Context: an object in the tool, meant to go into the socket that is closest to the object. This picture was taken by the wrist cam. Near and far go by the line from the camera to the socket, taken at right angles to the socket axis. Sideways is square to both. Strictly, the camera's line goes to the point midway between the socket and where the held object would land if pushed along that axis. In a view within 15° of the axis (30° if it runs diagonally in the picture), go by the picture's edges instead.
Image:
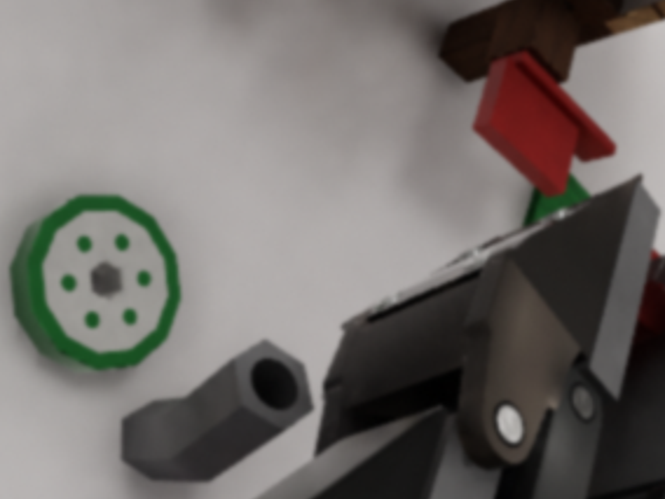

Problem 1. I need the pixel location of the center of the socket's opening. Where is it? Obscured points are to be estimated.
(274, 384)
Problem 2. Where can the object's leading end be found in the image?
(325, 397)
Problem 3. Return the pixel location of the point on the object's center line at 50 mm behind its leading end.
(527, 327)
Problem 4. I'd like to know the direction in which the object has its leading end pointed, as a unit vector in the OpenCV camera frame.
[-0.71, 0.25, 0.66]
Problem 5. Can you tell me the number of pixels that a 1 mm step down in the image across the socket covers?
5.4
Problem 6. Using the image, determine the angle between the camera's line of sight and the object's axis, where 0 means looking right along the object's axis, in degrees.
41.3°
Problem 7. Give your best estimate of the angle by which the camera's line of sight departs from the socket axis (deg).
42.4°
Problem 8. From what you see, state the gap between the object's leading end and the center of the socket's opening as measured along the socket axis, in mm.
2 mm
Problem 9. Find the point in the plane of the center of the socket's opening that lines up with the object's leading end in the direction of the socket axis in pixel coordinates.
(319, 401)
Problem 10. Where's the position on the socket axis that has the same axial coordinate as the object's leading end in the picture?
(280, 379)
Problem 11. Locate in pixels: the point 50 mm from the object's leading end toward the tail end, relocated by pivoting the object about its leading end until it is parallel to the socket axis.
(511, 272)
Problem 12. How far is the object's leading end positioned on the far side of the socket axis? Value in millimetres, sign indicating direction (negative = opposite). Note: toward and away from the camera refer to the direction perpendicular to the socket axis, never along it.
7
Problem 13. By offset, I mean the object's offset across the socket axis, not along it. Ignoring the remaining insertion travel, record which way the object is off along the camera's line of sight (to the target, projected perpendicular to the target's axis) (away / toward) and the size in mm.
Away, 7 mm
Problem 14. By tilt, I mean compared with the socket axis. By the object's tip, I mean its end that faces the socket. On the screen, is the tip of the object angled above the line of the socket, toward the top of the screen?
Yes
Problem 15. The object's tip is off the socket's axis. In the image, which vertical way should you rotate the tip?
Down
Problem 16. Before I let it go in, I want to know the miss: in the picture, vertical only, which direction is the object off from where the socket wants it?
Down
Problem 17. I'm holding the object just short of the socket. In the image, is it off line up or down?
down
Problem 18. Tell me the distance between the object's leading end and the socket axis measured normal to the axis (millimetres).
10 mm
